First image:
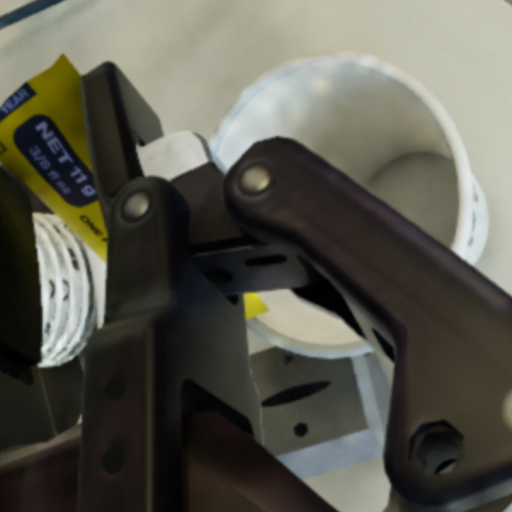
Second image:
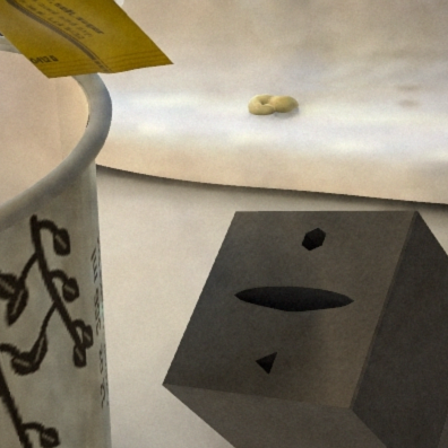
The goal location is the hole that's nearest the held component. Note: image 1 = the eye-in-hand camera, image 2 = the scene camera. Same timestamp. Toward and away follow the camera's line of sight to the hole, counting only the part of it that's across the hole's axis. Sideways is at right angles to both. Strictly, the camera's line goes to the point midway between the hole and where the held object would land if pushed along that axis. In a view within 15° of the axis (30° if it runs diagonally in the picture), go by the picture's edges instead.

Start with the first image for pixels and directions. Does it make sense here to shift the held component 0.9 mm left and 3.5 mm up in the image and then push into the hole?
No. Swing the held component's tail end 4° down in the image, pivoting on its leading end. Then make that move, and guide it straight in.

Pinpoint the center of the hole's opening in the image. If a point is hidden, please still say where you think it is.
(294, 393)

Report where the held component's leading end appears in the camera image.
(225, 326)

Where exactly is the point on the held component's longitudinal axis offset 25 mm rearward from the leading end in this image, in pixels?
(185, 282)

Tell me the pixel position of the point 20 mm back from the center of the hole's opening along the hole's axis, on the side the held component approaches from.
(276, 375)

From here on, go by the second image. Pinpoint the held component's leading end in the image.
(107, 73)

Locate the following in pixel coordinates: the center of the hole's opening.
(291, 298)

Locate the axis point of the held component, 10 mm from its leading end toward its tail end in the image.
(71, 36)

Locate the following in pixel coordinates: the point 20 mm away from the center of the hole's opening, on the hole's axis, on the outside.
(244, 246)

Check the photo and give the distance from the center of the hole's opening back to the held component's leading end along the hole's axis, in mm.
67.9

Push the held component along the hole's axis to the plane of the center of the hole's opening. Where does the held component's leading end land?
(293, 284)

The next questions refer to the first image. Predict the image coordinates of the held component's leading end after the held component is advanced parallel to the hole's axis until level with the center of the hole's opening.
(298, 401)

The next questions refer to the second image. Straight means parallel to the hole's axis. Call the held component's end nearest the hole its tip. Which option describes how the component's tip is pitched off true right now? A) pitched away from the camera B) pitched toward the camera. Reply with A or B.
A

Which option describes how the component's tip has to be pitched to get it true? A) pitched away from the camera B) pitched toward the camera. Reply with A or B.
B

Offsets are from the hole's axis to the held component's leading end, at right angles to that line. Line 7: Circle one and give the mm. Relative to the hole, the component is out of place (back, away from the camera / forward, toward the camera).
Back, away from the camera, 2.8 mm

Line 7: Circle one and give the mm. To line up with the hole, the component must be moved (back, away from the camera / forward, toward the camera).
Forward, toward the camera, 2.8 mm
